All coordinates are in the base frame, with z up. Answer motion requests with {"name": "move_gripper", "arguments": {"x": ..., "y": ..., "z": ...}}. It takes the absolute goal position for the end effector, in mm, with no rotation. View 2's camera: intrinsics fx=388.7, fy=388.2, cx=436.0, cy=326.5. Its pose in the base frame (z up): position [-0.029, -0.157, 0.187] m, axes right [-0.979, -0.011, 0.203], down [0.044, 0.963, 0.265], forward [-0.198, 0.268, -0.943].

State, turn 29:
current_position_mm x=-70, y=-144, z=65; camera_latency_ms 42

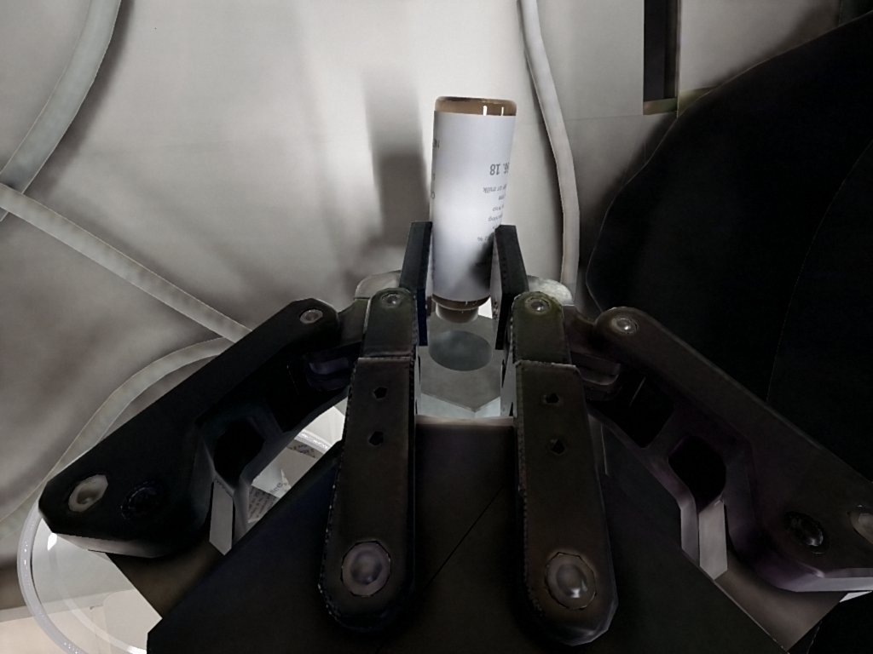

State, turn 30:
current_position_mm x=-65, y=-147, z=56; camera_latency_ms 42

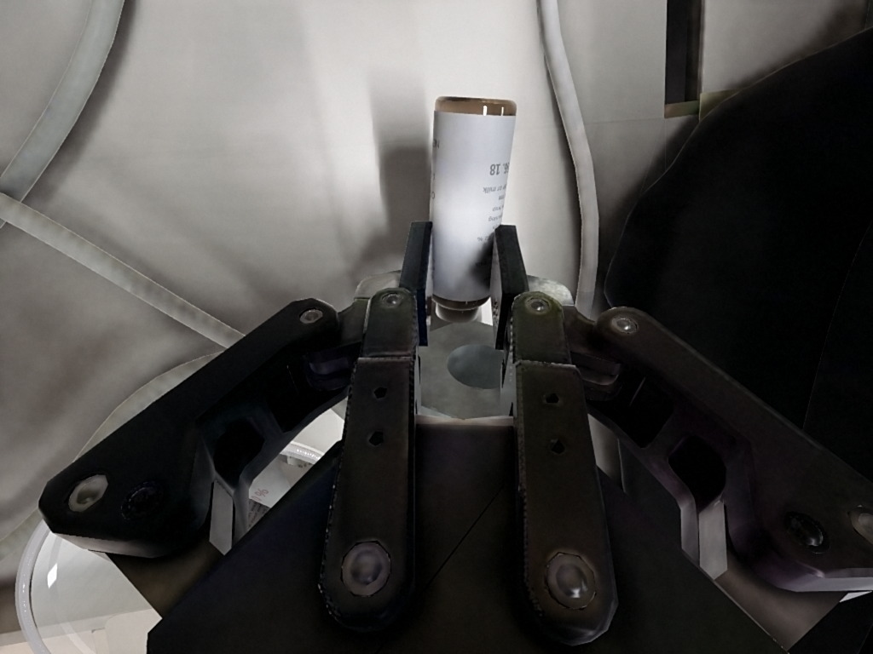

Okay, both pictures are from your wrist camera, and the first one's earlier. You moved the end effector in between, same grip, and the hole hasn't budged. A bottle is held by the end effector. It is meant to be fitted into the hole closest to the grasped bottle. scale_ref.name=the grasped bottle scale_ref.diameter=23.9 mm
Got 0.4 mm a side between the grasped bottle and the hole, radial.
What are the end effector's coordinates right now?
x=-65, y=-147, z=56
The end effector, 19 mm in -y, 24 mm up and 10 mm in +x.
{"name": "move_gripper", "arguments": {"x": -55, "y": -166, "z": 80}}
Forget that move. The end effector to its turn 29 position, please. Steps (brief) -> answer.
Now at x=-65, y=-147, z=56
Move by x=-5, y=3, z=9
x: -65 - 5 = -70
y: -147 + 3 = -144
z: 56 + 9 = 65
Final answer: {"name": "move_gripper", "arguments": {"x": -70, "y": -144, "z": 65}}
